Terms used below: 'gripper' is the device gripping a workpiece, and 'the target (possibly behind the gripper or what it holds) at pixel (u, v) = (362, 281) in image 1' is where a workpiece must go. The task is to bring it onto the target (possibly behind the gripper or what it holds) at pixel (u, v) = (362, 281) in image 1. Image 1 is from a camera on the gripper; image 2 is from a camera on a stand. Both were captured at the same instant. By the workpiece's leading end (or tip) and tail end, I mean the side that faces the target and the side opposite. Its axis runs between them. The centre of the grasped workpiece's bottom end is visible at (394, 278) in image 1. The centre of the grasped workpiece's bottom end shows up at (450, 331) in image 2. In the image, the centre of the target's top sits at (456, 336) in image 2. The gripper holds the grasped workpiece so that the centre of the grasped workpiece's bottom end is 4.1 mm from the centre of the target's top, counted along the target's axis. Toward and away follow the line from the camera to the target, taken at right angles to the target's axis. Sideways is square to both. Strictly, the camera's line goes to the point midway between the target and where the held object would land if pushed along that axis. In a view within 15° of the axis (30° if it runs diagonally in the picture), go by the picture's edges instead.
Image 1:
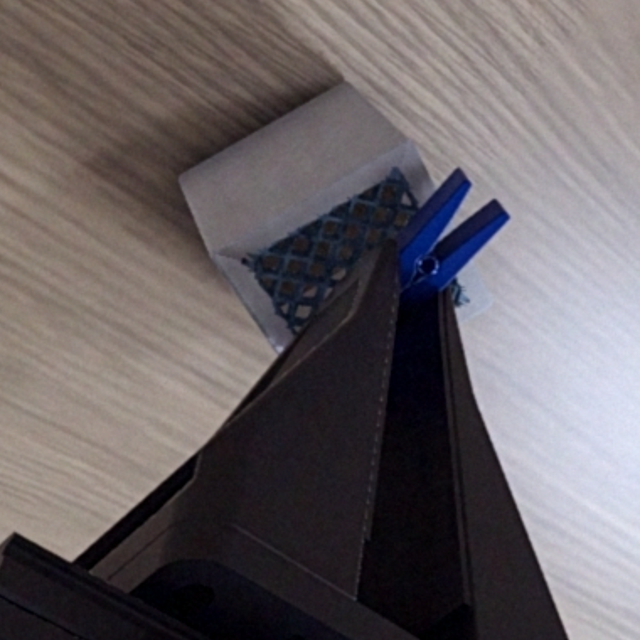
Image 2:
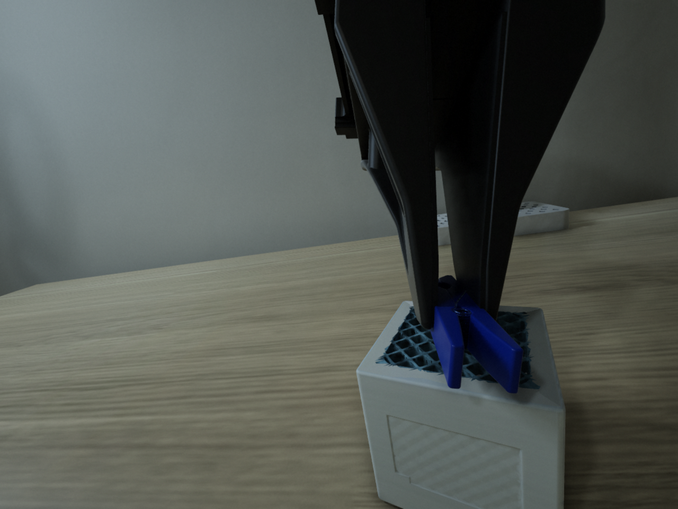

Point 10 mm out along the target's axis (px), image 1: (379, 305)
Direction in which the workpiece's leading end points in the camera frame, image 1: [-0.24, -0.37, 0.90]
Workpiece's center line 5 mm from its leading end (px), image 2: (451, 311)
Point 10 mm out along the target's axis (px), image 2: (453, 300)
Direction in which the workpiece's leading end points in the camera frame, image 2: [-0.01, 0.98, 0.19]
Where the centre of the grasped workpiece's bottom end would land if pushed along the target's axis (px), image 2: (451, 347)
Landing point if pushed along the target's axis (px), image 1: (386, 269)
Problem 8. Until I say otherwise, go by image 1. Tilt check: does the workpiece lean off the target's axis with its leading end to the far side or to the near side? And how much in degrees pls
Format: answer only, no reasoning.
Far side, 8.0°
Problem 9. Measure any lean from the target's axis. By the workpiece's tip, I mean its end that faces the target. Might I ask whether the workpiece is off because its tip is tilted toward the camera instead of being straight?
No
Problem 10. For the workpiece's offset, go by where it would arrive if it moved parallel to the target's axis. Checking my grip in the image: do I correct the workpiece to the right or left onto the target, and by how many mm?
Left, 5 mm
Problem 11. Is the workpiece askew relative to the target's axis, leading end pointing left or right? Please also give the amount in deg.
Right, 6.8°
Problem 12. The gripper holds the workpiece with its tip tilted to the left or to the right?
The tip is tilted to the right.
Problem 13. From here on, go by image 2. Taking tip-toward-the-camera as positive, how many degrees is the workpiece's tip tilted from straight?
6.1 degrees
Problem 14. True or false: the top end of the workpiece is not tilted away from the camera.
False
